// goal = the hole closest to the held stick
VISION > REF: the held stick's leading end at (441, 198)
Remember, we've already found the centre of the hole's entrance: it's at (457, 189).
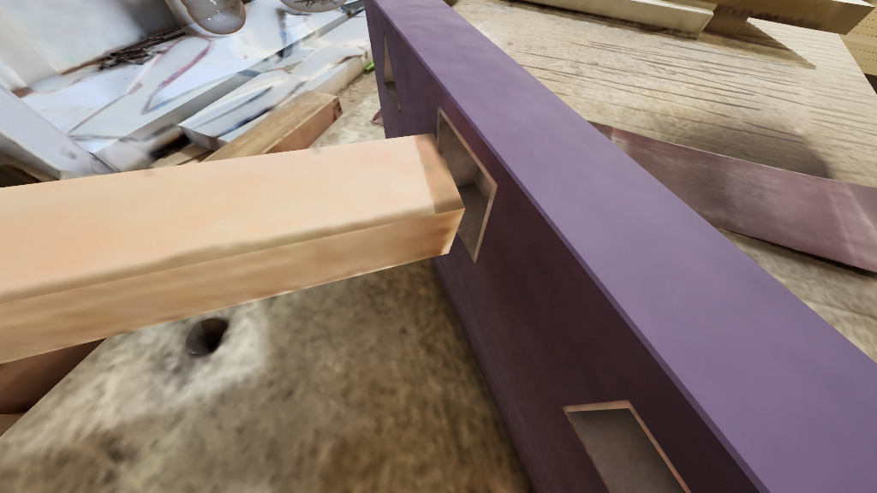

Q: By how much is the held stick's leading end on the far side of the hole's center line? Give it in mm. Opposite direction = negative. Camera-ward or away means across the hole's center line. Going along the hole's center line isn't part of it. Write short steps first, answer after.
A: Leading end at (441, 198), hole at (457, 189)
Gap along the axis ≈ 4.7 mm
Pushed straight in, it lands at (455, 194)
Its miss has a component of 3.1 px away from the camera
Scale that way ≈ 1.13 px/mm
Offset = 3.1 / 1.13 = 2.7 mm
Answer: 2.7

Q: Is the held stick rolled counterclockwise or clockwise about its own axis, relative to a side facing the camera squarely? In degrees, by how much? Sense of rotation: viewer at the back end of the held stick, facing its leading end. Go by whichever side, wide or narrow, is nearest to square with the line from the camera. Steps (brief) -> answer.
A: Across its leading end, its midline runs from (429, 166) to (455, 234)
Square to the camera, that would run from (433, 154) to (449, 239)
So it's rolled about 34° counterclockwise
Answer: 34 degrees counterclockwise

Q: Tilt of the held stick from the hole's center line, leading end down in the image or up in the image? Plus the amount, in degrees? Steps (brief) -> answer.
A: Leading end at (441, 198)
50 mm back along its center line: (260, 232)
If it were straight, that would be at (266, 247)
The difference has a component of 15.8 px up in the image
At about 3.92 px/mm, that's 15.8 / 3.92 = 4.0 mm
Its back end leans asin(4.0 / 50) = 5° that way, so its leading end points down in the image
Answer: 5 degrees down

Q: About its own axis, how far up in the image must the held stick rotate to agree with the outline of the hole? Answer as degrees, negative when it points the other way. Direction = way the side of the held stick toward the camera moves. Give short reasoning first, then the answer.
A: Across its leading end, its midline runs from (429, 166) to (455, 234)
Matched to the hole, that would run from (428, 170) to (456, 230)
So it's rolled about 8° down in the image
Answer: 8
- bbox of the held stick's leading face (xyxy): [425, 133, 465, 253]
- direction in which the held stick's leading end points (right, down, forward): [0.94, -0.22, 0.25]
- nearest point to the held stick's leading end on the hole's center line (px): (443, 193)
